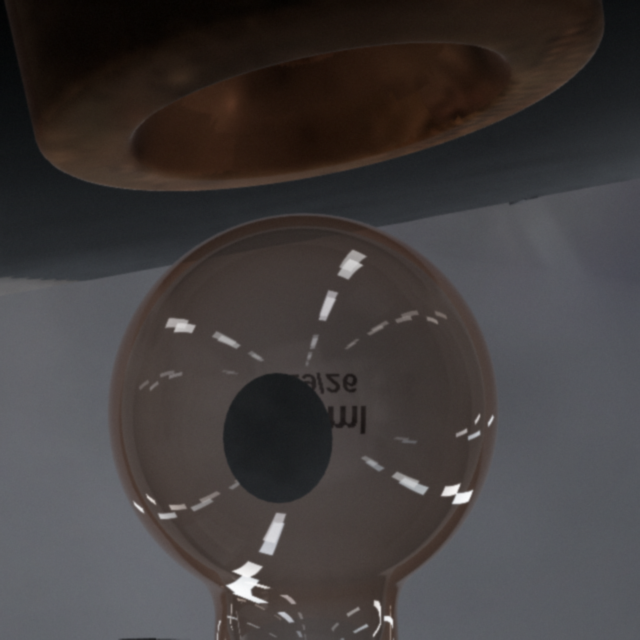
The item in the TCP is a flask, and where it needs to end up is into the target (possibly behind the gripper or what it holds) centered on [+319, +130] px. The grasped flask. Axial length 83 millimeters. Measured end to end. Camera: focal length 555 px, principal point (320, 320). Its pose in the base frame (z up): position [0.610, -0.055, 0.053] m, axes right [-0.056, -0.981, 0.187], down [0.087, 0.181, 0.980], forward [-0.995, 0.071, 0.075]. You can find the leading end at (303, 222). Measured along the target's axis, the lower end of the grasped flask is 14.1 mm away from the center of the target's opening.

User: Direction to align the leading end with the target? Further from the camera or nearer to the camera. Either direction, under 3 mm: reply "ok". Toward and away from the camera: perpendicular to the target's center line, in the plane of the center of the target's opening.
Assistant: further
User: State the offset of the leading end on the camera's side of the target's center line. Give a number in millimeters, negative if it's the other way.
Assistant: 7
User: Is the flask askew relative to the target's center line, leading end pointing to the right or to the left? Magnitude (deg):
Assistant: right, 10 degrees
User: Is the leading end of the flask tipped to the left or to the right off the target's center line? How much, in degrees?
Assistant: right, 10 degrees
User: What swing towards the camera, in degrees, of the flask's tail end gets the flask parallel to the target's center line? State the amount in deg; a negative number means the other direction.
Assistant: -13
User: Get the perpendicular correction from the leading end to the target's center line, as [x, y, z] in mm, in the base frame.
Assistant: [-7.5, -4.6, 0.0]
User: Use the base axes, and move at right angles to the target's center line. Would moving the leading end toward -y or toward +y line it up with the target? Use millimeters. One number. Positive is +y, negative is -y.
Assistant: -5
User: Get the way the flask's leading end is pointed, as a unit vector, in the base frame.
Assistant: [-0.22, -0.16, -0.96]
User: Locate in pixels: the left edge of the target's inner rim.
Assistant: (141, 166)
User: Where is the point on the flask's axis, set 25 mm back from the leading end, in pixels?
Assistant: (304, 399)
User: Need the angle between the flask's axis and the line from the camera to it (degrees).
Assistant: 72 degrees
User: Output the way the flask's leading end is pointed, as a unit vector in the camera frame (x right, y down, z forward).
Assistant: [-0.01, -0.99, 0.14]
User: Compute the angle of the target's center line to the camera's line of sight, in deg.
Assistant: 76 degrees
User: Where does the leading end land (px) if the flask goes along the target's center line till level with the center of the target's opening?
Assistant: (284, 123)
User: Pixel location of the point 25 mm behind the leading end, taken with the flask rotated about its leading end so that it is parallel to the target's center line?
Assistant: (335, 392)
